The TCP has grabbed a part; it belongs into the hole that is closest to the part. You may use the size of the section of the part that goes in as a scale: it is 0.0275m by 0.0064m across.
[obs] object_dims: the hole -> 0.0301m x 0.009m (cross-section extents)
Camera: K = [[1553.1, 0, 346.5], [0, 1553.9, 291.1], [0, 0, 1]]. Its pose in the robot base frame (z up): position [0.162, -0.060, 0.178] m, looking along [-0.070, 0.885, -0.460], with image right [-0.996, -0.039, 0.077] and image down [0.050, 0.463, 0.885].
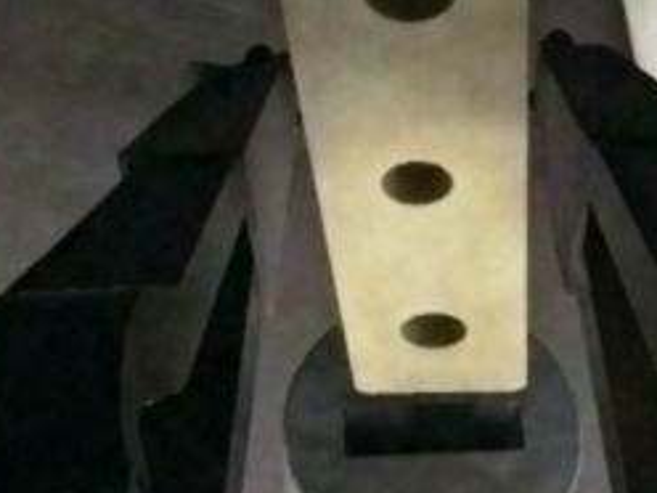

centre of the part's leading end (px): (441, 376)
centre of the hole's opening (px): (433, 428)
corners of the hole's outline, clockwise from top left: (342, 406), (519, 399), (525, 449), (345, 457)
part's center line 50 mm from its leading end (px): (427, 191)
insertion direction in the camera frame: [-0.04, 0.46, 0.89]
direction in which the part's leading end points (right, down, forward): [0.09, 0.55, 0.83]
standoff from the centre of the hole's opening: 12.3 mm
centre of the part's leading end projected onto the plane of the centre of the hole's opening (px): (434, 406)
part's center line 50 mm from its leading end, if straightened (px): (476, 220)
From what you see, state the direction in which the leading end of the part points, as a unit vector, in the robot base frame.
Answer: [-0.12, 0.99, 0.11]
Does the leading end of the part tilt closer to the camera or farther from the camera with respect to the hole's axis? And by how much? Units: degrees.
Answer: closer, 4 deg
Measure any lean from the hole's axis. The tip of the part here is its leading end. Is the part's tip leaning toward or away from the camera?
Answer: It's leaning toward the camera.
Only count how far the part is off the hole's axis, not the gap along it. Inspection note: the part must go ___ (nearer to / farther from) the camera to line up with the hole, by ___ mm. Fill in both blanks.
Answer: Nearer to, 3.9 mm
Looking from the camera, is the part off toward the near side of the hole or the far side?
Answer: Far side
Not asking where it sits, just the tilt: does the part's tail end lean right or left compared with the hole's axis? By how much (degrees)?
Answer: left, 8 deg
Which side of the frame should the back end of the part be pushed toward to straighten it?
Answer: Right
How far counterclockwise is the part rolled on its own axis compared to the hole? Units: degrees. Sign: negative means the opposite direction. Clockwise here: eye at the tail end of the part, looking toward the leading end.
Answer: -4
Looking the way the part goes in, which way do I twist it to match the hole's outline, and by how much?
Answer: Counterclockwise, 4°
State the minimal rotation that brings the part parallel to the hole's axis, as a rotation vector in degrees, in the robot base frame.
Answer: [-6, 0, -7]
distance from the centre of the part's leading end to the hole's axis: 3.9 mm
